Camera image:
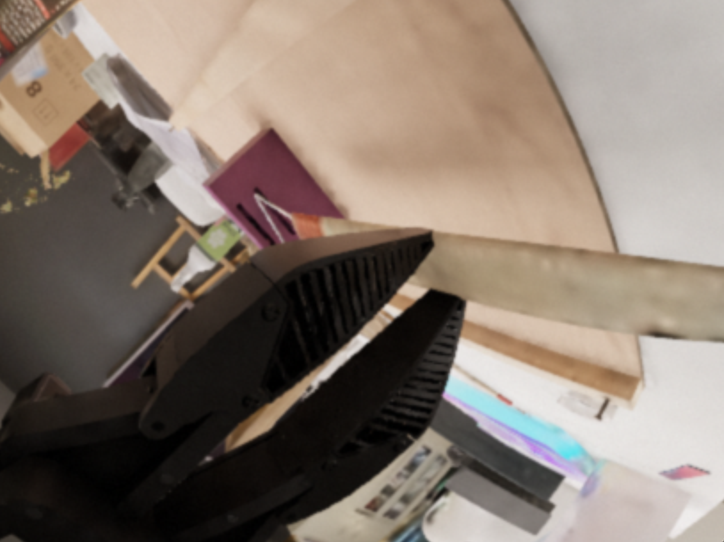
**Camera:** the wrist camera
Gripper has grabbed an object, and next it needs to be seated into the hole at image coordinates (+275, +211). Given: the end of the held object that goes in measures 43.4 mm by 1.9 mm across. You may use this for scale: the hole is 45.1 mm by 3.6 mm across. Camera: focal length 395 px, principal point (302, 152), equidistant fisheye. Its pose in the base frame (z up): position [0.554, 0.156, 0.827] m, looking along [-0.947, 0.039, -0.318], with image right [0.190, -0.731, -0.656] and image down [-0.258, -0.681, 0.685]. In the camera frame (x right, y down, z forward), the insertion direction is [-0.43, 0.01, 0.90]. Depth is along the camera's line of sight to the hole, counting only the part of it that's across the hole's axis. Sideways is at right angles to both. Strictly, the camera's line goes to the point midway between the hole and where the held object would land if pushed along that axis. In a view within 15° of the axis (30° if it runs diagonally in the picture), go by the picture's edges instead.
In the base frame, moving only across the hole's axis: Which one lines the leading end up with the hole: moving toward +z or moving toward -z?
-z

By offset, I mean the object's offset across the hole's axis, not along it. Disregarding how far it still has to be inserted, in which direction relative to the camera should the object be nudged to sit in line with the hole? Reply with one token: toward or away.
away

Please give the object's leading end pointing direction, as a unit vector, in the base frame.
[-0.96, 0.29, 0.03]

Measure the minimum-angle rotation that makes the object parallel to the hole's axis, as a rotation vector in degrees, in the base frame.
[-1, -2, -3]

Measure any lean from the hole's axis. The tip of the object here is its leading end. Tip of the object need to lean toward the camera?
Yes

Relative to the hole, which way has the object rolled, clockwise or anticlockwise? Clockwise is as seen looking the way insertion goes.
clockwise

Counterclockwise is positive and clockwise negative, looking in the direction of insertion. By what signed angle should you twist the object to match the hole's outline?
+10.6°

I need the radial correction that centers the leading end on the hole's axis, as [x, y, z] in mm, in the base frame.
[0.0, -0.1, -7.5]
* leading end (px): (269, 220)
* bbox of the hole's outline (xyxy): [252, 186, 296, 236]
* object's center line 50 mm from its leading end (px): (299, 228)
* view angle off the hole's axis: 22.6 degrees
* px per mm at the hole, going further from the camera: 1.3

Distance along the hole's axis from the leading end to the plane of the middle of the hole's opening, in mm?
Can't tell exactly at this size: probably 0 to 27 mm. A closer look would settle it.
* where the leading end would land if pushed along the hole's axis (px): (267, 219)
